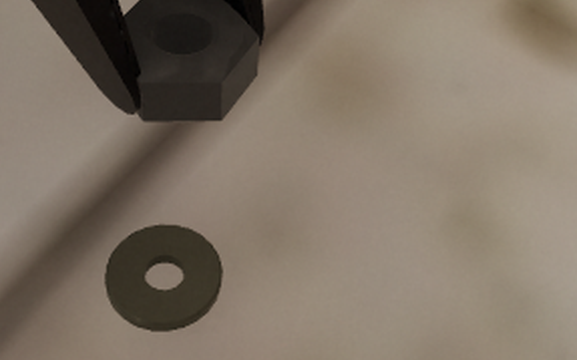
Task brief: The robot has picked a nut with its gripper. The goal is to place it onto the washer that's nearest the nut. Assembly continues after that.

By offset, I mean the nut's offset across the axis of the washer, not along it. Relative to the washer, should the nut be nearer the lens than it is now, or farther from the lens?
Nearer

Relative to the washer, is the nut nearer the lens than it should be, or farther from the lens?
Farther

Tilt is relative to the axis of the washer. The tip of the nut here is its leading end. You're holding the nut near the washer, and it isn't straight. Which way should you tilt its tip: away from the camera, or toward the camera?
away

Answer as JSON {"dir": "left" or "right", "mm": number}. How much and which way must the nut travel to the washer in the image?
{"dir": "left", "mm": 1.7}
